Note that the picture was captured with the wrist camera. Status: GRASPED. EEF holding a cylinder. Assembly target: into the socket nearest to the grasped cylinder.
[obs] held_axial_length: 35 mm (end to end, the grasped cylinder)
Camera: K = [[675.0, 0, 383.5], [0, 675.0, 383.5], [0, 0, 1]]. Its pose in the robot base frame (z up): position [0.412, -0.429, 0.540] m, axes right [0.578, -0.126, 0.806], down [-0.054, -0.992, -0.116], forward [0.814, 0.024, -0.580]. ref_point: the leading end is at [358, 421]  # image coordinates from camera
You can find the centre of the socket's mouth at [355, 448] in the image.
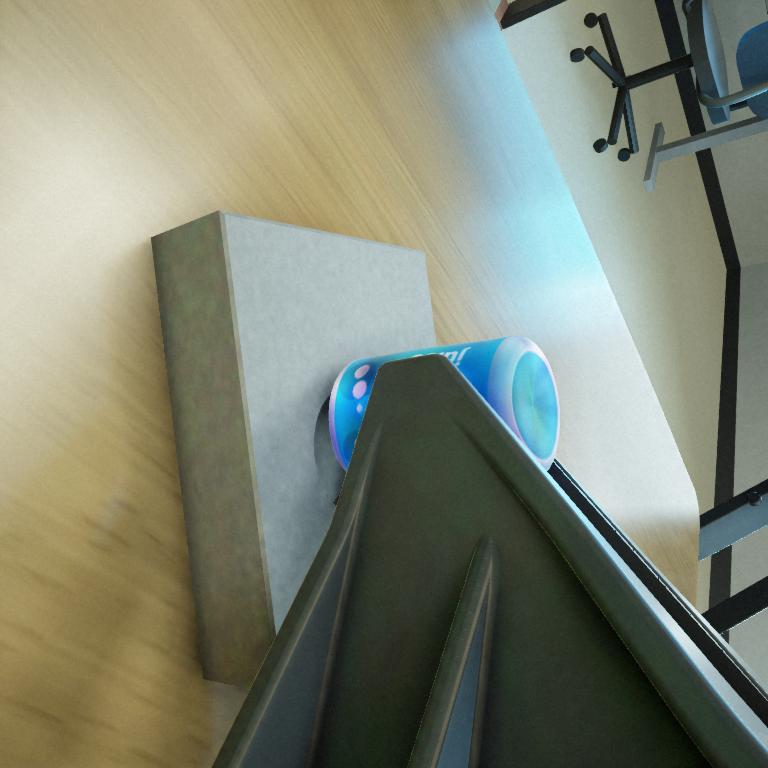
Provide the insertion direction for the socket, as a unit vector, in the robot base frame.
[0.00, 0.00, -1.00]
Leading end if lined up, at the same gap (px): [369, 447]
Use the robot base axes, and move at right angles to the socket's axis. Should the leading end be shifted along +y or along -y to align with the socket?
-y
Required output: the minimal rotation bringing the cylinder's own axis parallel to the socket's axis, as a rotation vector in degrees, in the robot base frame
[-1, 0, 0]
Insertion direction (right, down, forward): [-0.81, 0.12, 0.58]
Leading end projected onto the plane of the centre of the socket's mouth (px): [344, 422]
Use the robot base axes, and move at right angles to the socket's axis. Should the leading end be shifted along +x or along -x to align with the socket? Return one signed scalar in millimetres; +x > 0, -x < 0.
2.1
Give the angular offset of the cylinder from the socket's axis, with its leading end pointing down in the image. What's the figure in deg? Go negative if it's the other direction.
-1
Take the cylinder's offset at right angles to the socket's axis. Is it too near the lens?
Yes
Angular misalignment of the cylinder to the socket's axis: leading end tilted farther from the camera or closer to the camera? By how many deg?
0 deg
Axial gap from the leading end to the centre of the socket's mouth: 3.3 mm
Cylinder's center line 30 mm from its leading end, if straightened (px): [509, 405]
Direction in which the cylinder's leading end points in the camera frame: [-0.80, 0.10, 0.59]
